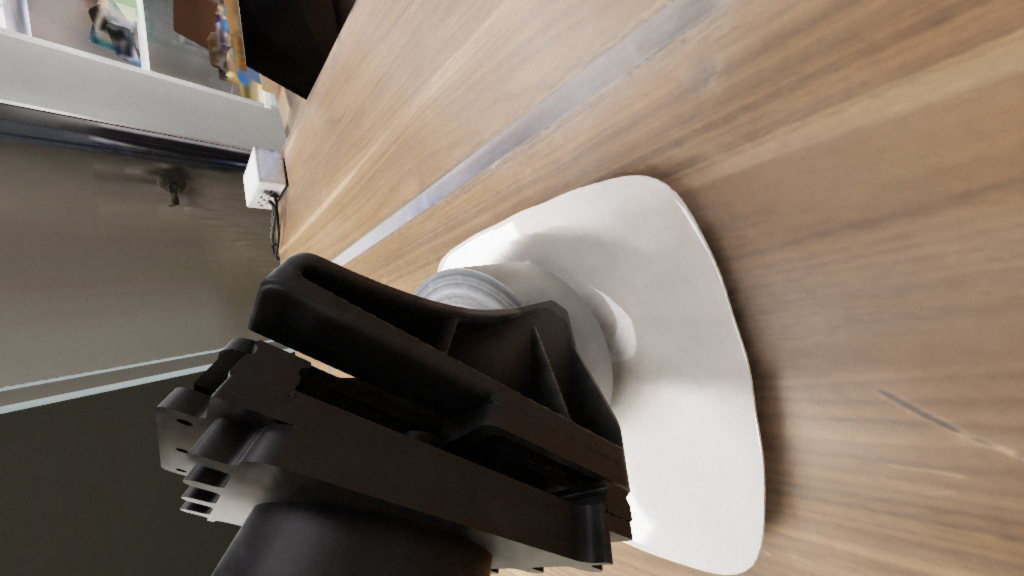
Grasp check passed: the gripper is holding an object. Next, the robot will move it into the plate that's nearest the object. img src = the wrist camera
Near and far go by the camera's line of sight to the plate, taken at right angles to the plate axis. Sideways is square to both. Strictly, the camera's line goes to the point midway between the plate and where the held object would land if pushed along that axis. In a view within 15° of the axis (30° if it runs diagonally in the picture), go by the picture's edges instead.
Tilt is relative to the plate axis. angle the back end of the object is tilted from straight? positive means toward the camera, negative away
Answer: +1.6°

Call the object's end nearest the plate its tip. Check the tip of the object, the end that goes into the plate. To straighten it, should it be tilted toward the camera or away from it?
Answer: Toward the camera

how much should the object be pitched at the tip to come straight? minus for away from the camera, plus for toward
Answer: +1.6°

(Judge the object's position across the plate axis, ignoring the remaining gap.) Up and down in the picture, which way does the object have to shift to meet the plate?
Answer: Down

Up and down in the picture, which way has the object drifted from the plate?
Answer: Up

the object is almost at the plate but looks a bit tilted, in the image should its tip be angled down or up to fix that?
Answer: its tip should be angled down.

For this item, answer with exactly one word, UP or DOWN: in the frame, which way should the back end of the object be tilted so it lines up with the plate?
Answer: UP

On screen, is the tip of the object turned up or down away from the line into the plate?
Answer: up

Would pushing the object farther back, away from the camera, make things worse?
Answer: Yes

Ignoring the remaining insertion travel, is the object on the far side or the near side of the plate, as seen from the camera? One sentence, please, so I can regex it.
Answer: It is on the far side.
